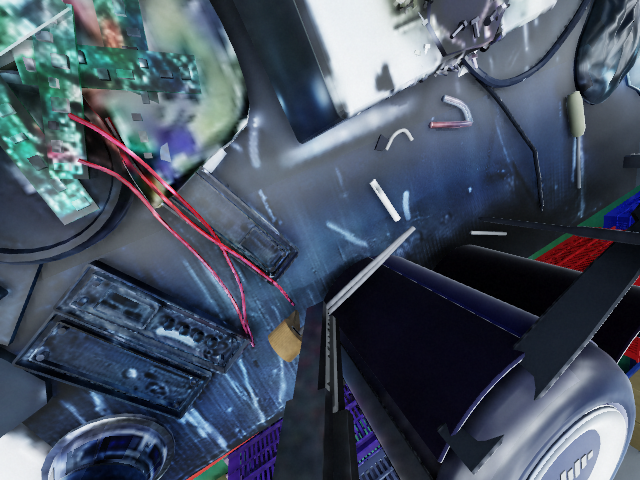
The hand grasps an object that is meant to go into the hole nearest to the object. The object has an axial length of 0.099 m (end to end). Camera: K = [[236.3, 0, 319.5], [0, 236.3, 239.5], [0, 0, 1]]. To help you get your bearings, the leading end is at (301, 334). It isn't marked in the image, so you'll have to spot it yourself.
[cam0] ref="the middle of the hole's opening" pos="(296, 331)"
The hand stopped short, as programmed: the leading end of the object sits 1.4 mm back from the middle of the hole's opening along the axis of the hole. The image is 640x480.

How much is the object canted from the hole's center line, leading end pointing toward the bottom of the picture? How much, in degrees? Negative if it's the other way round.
-1

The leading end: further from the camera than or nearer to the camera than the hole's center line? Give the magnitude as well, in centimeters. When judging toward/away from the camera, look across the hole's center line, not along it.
Unclear from this view: somewhere between 0.90 cm nearer and 0.30 cm further. I'd look again from closer, or from another side.

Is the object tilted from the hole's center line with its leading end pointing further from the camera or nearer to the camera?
further

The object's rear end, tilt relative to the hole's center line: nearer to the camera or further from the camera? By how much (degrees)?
4 deg nearer
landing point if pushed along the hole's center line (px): (299, 336)
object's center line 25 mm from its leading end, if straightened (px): (329, 306)
